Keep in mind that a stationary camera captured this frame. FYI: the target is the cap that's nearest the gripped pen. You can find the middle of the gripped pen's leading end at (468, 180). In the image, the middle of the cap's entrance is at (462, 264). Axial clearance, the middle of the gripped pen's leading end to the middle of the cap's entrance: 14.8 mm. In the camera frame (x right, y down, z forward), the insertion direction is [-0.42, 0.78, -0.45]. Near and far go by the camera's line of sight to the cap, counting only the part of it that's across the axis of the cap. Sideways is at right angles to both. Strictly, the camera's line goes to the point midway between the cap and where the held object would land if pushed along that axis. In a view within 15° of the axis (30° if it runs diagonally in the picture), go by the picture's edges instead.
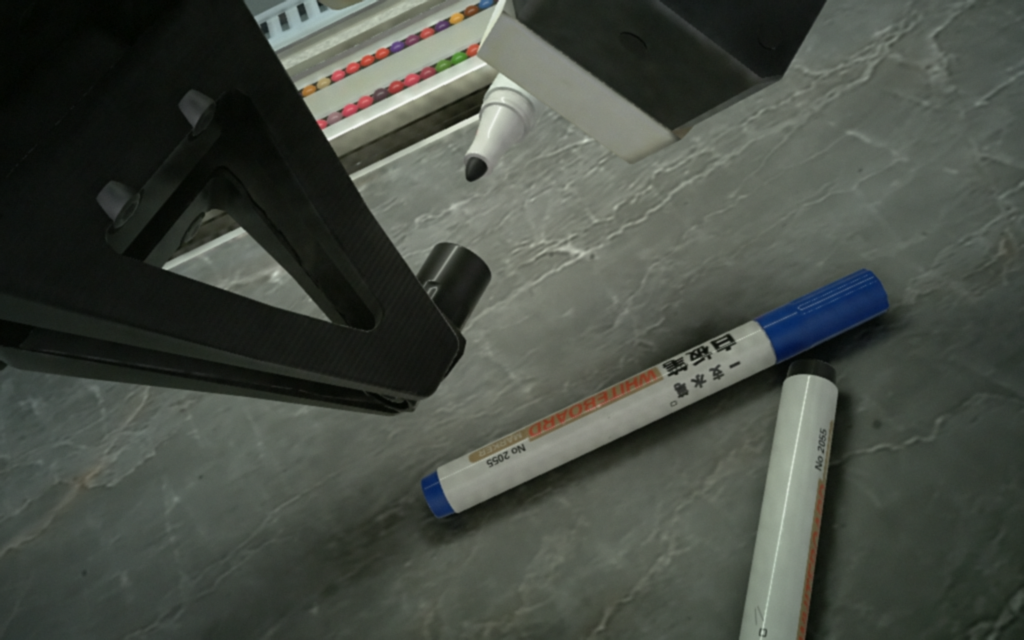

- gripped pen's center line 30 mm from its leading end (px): (520, 95)
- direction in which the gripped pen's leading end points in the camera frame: [-0.37, 0.75, -0.54]
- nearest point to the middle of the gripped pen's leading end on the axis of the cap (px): (492, 213)
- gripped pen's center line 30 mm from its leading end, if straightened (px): (526, 88)
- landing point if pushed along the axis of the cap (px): (436, 231)

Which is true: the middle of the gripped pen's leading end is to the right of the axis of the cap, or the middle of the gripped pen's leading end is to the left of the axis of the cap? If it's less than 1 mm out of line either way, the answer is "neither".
left

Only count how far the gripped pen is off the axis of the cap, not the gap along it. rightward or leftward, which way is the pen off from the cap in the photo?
leftward

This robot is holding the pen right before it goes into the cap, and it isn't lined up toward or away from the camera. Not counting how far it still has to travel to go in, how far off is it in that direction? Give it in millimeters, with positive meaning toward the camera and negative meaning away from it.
+6.3 mm

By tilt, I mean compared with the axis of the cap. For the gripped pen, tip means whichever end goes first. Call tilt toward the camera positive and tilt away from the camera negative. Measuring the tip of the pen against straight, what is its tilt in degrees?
+5.9°
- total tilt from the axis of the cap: 6.0°
